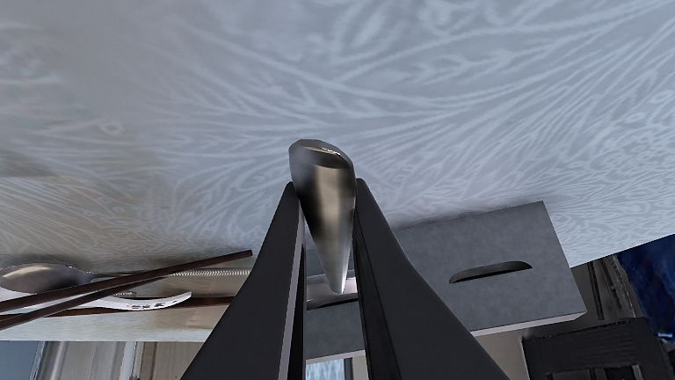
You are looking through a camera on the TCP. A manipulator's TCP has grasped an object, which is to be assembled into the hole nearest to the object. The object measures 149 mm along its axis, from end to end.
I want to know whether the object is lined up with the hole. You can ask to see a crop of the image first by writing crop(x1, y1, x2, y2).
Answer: crop(140, 80, 440, 380)
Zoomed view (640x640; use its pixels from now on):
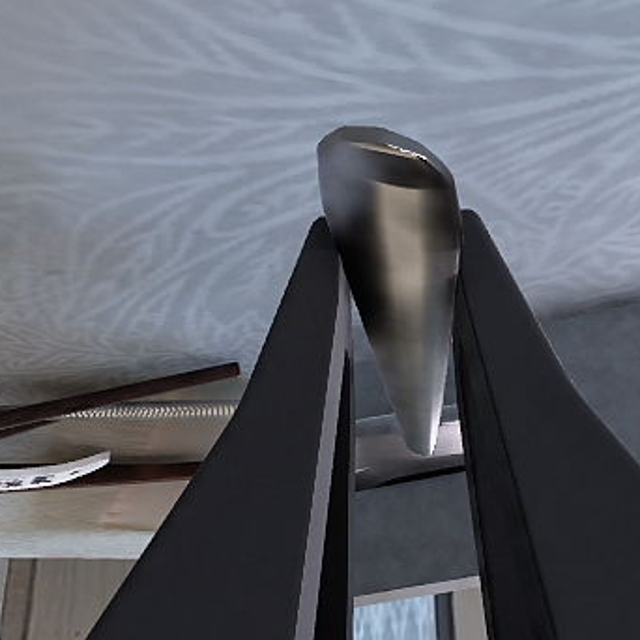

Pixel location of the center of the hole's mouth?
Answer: [422, 467]

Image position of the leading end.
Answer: [418, 459]

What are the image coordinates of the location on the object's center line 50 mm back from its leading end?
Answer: [414, 421]

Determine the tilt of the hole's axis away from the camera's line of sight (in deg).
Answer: 17°

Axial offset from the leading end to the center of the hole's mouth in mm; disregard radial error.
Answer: 7.2 mm

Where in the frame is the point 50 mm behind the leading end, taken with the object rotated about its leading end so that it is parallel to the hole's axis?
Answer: [360, 406]

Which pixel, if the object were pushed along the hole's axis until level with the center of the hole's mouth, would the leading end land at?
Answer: [425, 465]

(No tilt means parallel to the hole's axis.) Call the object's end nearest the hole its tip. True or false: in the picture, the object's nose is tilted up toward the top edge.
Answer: True

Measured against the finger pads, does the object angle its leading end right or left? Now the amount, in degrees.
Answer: Right, 1°

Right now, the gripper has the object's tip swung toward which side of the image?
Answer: Left

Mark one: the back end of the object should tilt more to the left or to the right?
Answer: left
